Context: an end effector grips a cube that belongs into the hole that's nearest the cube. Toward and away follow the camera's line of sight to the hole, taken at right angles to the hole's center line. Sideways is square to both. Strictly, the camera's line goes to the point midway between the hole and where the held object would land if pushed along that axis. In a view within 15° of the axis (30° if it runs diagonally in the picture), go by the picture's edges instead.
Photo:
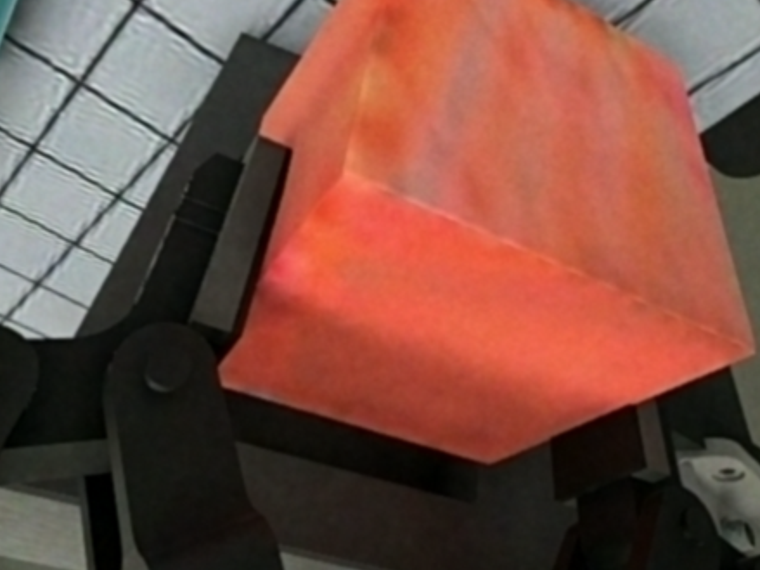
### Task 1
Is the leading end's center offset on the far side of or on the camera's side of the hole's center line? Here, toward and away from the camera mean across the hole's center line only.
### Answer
Far side
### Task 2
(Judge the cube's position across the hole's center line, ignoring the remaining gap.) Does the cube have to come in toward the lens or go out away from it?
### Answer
in
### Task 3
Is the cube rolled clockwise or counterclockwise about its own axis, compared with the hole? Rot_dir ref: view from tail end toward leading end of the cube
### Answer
Counterclockwise
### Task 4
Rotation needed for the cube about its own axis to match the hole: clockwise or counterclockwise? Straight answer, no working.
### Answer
Clockwise
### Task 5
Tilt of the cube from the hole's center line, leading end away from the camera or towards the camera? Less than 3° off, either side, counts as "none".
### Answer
none
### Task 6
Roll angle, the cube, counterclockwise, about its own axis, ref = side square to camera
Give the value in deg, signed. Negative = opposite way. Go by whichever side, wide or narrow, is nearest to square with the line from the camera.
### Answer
31
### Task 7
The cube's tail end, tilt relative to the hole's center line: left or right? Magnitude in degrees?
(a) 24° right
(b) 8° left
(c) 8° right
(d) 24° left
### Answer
c
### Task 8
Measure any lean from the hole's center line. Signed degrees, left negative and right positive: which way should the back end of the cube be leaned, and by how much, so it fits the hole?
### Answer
-8°
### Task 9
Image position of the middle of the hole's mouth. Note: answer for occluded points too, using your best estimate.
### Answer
[347, 309]
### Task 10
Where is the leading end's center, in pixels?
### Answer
[368, 277]
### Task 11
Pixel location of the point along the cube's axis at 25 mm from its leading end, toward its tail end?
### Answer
[421, 226]
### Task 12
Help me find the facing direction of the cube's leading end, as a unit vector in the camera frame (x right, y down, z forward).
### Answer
[-0.51, 0.58, 0.64]
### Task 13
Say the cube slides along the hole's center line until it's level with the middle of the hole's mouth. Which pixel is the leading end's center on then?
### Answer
[353, 300]
